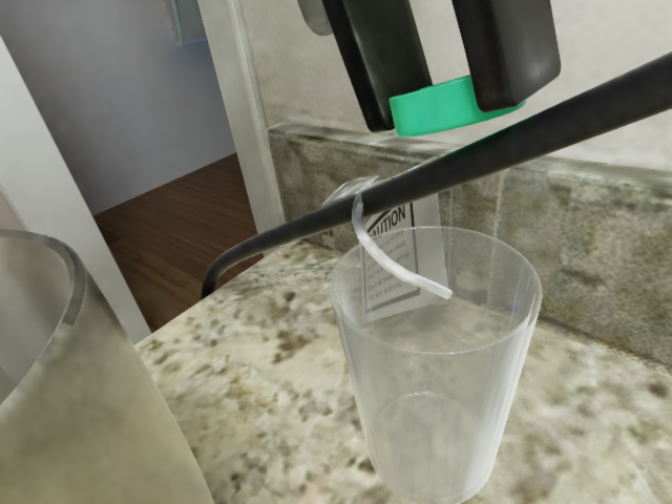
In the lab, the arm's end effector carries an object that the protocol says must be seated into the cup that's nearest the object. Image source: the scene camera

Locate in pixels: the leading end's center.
(459, 121)
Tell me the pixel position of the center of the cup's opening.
(430, 276)
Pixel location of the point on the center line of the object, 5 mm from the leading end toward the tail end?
(455, 99)
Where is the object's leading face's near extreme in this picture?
(457, 128)
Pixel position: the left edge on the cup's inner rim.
(336, 272)
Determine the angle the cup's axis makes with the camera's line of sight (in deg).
52°
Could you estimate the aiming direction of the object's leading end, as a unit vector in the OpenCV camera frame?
[0.26, 0.91, 0.32]
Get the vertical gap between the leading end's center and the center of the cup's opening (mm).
35 mm
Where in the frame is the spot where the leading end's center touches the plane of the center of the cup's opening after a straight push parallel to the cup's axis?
(453, 244)
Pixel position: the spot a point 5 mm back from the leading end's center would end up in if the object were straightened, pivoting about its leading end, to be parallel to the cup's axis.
(460, 99)
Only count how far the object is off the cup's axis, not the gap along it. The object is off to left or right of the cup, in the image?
Right
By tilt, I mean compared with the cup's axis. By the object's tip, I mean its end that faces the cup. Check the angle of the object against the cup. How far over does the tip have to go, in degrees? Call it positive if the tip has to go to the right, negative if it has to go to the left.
-11°
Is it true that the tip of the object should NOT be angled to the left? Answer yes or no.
no
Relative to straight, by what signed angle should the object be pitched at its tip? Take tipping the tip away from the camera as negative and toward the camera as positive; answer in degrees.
-12°
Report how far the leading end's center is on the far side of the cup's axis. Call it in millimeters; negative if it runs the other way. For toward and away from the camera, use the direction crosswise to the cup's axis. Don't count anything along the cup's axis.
16
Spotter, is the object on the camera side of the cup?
No
